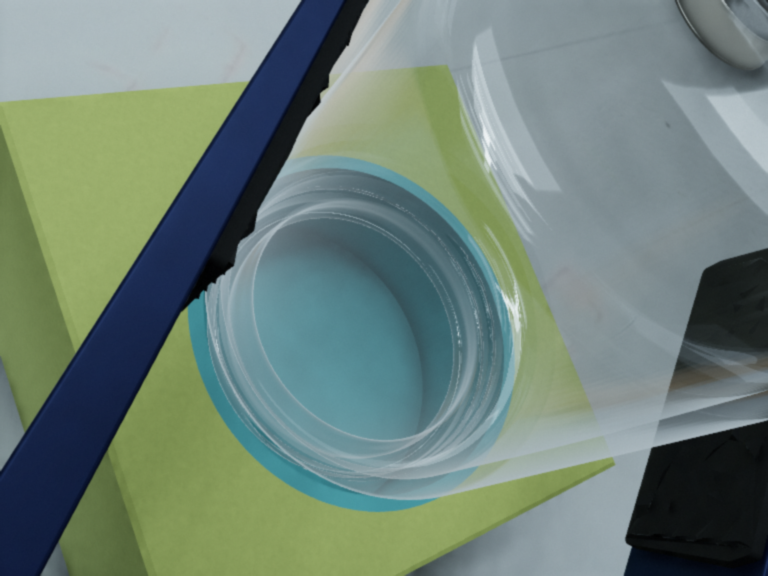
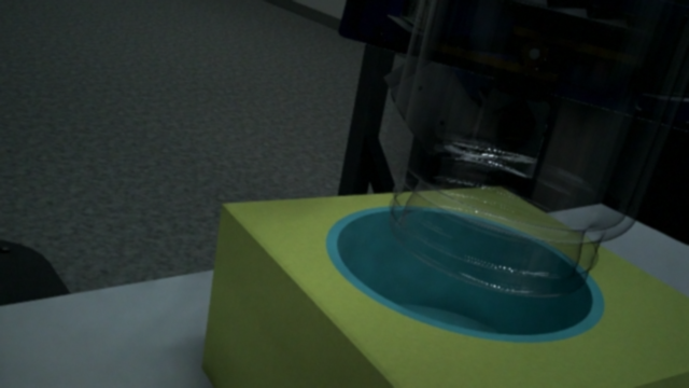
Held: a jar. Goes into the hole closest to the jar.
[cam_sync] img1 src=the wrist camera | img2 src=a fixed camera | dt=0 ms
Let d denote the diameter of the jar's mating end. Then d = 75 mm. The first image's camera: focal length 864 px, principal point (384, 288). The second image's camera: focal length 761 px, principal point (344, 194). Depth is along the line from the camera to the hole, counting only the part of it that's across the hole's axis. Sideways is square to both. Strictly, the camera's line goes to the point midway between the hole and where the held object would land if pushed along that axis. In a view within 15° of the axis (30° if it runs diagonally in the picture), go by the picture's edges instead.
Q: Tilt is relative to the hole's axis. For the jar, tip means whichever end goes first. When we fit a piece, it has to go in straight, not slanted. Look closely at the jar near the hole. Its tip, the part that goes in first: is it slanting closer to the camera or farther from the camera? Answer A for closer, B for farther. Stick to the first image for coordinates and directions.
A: B
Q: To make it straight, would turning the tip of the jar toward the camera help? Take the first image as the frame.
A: Yes
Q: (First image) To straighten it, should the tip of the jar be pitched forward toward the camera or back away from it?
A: The tip should be pitched forward toward the camera.
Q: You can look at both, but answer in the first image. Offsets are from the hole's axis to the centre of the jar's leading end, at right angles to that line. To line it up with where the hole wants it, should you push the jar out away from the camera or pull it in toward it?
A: Push out
